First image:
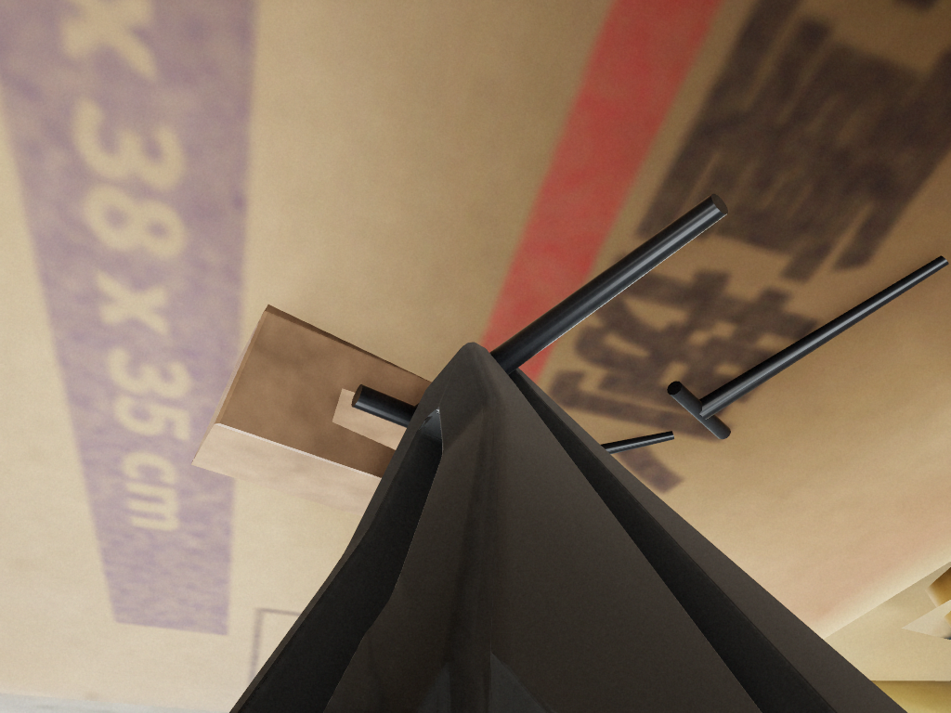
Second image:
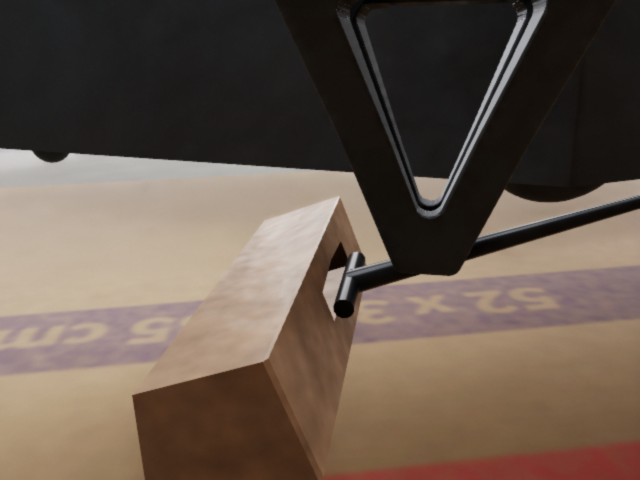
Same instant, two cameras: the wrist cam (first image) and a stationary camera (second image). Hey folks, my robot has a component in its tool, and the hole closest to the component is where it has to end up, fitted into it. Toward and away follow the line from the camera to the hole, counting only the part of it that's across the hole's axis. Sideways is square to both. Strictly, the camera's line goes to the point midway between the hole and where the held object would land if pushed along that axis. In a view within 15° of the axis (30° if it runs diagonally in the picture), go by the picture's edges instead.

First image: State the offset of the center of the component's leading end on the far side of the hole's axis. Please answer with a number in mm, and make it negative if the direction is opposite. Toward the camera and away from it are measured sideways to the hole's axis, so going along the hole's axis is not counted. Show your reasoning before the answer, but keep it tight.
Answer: The first image: leading end at (414, 424), hole at (409, 432)
The second image: leading end at (341, 284), hole at (337, 277)
Let g be the gap along the axis, d the offset away from the first image's camera, and s the offset downward in the first image
s ≈ -0.6 mm
In the first image it looks 1.9 mm out along the axis: 0.54 g + 0.84 d = 1.9
In the second image it looks 0.4 mm out along the axis: 0.96 g - 0.08 d - 0.25 s = 0.4
Solving: g = 0.4 mm, d = 2.0 mm
Answer: 2.0
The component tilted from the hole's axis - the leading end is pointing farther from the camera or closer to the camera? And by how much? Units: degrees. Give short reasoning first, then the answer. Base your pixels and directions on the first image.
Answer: Leading end at (414, 424)
50 mm back along its center line: (580, 304)
If it were straight, that would be at (579, 305)
The difference has a component of 0.9 px farther from the camera
At about 4.22 px/mm, that's 0.9 / 4.22 = 0.2 mm
Its tail end leans asin(0.2 / 50) = 0° that way
Answer: 0°
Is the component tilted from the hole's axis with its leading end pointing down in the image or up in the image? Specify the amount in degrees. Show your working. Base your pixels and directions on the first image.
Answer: Leading end at (414, 424)
50 mm back along its center line: (580, 304)
If it were straight, that would be at (579, 305)
The difference has a component of 0.7 px up in the image
At about 7.2 px/mm, that's 0.7 / 7.2 = 0.1 mm
Its tail end leans asin(0.1 / 50) = 0° that way
Answer: 0°
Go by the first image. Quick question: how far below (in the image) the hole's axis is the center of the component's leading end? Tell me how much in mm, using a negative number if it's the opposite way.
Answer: -0.6
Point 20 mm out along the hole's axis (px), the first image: (459, 396)
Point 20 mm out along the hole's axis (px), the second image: (415, 254)
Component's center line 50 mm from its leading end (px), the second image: (549, 226)
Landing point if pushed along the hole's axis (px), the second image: (340, 285)
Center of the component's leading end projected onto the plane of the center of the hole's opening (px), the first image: (413, 425)
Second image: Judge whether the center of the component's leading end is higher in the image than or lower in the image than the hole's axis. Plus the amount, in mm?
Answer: Lower, 2.0 mm
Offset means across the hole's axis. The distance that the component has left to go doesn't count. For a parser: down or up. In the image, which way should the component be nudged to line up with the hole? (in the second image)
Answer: up
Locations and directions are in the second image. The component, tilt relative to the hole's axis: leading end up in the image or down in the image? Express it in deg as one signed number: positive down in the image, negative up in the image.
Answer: 0
